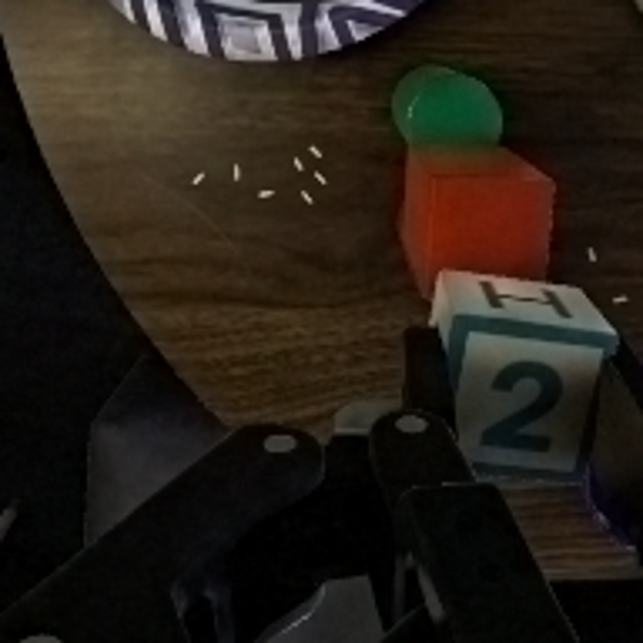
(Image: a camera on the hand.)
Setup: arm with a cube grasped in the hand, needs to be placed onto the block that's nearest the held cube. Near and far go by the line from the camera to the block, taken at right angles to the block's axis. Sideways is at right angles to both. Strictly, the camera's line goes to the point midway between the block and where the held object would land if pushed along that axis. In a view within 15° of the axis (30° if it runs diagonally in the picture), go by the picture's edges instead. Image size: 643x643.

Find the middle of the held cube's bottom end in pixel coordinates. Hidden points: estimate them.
(497, 346)

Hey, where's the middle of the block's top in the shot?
(489, 239)

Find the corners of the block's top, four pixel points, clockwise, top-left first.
(430, 173), (557, 180), (545, 302), (422, 299)

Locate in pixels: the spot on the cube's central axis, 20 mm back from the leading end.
(513, 382)

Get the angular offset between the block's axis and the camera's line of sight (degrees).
17

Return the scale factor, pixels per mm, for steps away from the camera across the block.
4.1

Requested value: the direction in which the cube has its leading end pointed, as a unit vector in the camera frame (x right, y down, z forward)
[-0.02, -0.28, 0.96]

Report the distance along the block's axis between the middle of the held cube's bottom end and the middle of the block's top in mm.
Hard to tell at this size: probably 16 to 38 mm. A closer look would settle it.

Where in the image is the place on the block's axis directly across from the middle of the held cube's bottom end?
(511, 270)

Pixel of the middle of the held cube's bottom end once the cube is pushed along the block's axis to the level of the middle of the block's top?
(477, 307)

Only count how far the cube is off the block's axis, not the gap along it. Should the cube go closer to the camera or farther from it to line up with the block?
Closer

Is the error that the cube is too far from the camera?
Yes

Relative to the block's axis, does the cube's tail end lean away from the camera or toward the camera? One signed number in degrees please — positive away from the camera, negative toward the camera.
-2

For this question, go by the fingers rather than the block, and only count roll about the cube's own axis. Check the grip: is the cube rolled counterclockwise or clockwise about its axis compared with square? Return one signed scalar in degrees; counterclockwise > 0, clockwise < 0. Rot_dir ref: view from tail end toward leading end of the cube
-6

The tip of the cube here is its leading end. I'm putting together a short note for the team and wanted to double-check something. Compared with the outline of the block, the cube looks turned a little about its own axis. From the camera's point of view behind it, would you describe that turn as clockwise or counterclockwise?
Clockwise

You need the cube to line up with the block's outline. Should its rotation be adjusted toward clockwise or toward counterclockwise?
It should be adjusted toward counterclockwise.
